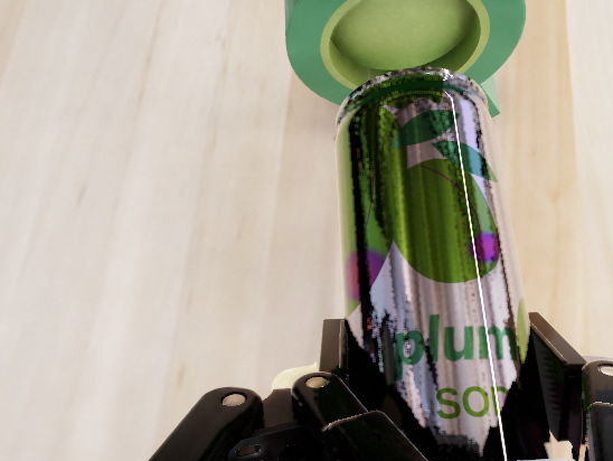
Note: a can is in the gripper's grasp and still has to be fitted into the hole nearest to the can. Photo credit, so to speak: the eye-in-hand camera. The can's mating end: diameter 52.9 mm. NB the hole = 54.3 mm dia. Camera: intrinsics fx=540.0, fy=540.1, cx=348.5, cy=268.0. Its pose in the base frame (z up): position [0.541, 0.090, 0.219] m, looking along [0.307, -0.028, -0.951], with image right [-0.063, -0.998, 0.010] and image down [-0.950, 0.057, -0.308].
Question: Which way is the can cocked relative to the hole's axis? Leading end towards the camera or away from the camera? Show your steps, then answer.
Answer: Leading end at (410,119)
50 mm back along its center line: (426,253)
If it were straight, that would be at (426,256)
The difference has a component of 2.9 px towards the camera
At about 1.02 px/mm, that's 2.9 / 1.02 = 2.8 mm
Its rear end leans asin(2.8 / 50) = 3° that way, so its leading end points away from the camera
Answer: away
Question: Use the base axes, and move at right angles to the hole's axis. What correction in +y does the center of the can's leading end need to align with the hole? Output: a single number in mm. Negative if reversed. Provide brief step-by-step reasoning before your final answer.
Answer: Move right ≈ 0.7 mm, along [0.00, -0.98, 0.18]
Move away from the camera ≈ 0.3 mm, along [0.00, -0.18, -0.98]
y: 0.7 × -0.98 + 0.3 × -0.18 = -0.7 mm
Answer: -0.7
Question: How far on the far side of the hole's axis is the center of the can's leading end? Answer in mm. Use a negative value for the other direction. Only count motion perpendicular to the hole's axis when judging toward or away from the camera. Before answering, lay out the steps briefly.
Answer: Leading end at (410,119), hole at (404,45)
Gap along the axis ≈ 30.8 mm
Pushed straight in, it lands at (402,45)
Its miss has a component of 0.6 px towards the camera
Scale that way ≈ 1.9 px/mm
Offset = 0.6 / 1.9 = 0.3 mm
Answer: -0.3
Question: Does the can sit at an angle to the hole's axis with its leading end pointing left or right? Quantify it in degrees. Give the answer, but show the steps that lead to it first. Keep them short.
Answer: Leading end at (410,119)
50 mm back along its center line: (426,253)
If it were straight, that would be at (426,256)
The difference has a component of 0.8 px right
At about 3.24 px/mm, that's 0.8 / 3.24 = 0.2 mm
Its rear end leans asin(0.2 / 50) = 0° that way
Answer: 0 degrees
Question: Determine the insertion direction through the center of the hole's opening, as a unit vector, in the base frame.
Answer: [1.00, 0.00, 0.00]
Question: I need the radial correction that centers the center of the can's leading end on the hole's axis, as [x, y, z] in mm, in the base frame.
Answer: [0.0, -0.7, -0.2]
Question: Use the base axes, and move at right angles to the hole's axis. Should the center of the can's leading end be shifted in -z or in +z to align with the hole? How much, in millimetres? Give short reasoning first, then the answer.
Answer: Move right ≈ 0.7 mm, along [0.00, -0.98, 0.18]
Move away from the camera ≈ 0.3 mm, along [0.00, -0.18, -0.98]
z: 0.7 × 0.18 + 0.3 × -0.98 = -0.2 mm
Answer: 0.2 mm -z
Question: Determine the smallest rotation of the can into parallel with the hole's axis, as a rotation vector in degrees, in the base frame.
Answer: [0, -3, 0]
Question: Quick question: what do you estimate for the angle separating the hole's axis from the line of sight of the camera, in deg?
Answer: 50
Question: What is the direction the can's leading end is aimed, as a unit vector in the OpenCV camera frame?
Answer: [-0.06, -0.93, 0.36]
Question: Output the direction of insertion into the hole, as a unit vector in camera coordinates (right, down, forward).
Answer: [-0.06, -0.95, 0.31]
